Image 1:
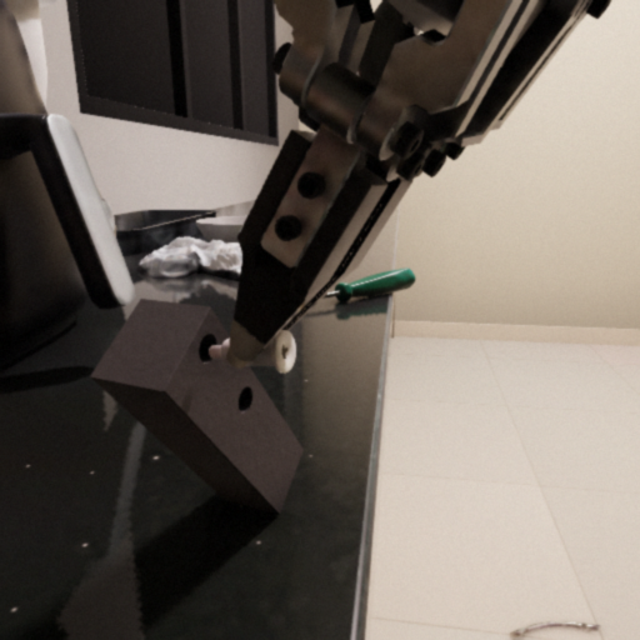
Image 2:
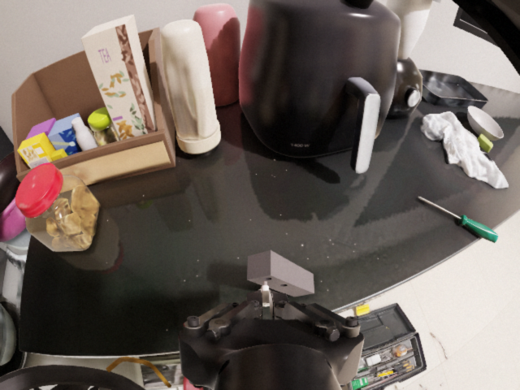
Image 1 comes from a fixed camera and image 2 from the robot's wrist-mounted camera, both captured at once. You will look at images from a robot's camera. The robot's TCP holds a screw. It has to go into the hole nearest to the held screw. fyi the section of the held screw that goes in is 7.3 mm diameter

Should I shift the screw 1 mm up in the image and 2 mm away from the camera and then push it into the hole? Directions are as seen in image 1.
No. Swing the screw's rear end 7.4 deg down in the image and 2.6 deg away from the camera, pivoting on its leading end. Then make that move, and slide it straight in.
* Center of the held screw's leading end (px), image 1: (211, 351)
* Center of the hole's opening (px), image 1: (208, 348)
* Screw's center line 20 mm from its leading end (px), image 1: (275, 351)
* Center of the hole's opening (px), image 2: (267, 278)
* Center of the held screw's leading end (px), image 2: (265, 281)
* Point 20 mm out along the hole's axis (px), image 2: (267, 299)
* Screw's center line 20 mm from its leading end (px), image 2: (265, 301)
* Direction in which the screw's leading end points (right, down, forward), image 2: [0.01, -0.72, 0.70]
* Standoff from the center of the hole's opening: 3 mm
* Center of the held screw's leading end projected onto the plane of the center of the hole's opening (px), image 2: (265, 278)
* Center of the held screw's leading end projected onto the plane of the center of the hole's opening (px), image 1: (203, 350)
